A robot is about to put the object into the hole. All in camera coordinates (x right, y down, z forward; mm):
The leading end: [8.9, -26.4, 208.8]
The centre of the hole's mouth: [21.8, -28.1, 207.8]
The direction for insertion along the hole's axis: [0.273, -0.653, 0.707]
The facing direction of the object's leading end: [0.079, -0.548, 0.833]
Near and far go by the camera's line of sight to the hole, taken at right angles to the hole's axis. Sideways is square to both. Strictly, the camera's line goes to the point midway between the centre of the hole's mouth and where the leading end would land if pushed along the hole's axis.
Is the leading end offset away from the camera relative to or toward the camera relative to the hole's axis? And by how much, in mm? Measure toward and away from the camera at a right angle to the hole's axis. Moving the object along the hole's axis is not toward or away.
5.0 mm away
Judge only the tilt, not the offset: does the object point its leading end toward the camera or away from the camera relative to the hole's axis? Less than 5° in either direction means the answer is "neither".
away
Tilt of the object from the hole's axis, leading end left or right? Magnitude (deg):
8° left
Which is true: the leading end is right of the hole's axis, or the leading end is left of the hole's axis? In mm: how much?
11.4 mm left
